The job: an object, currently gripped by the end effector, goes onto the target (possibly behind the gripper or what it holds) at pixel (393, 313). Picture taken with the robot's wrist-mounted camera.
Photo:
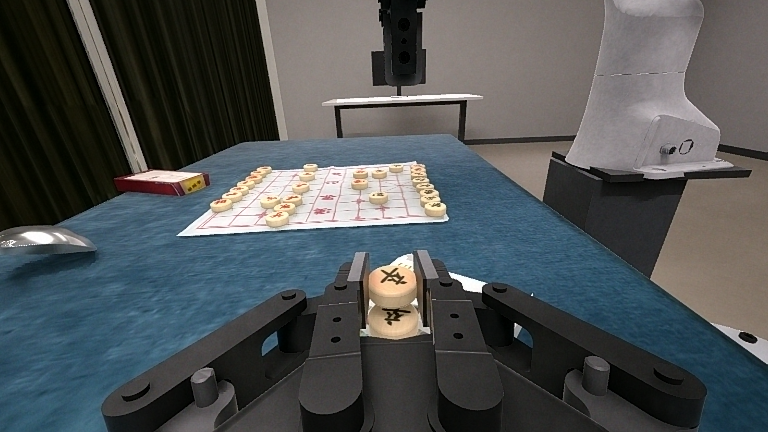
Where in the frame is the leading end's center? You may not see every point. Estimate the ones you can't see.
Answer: [392, 293]
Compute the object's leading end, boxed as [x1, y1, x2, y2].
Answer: [368, 278, 417, 310]
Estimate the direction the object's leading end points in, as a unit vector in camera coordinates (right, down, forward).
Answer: [0.04, 0.92, 0.40]
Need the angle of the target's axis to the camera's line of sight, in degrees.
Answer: 48°
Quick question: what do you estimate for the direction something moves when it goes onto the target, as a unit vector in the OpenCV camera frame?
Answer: [0.04, 0.91, 0.40]
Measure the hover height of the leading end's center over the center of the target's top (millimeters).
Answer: 7.7 mm
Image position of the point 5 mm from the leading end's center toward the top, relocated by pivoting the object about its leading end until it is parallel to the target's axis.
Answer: [392, 285]
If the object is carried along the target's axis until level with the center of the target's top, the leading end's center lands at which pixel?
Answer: [393, 305]
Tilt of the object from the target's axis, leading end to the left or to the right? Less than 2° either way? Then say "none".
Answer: none
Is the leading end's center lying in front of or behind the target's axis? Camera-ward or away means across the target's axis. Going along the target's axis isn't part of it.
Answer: Behind
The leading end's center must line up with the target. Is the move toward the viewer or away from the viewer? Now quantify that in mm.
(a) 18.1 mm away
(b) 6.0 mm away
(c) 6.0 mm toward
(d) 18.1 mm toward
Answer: c
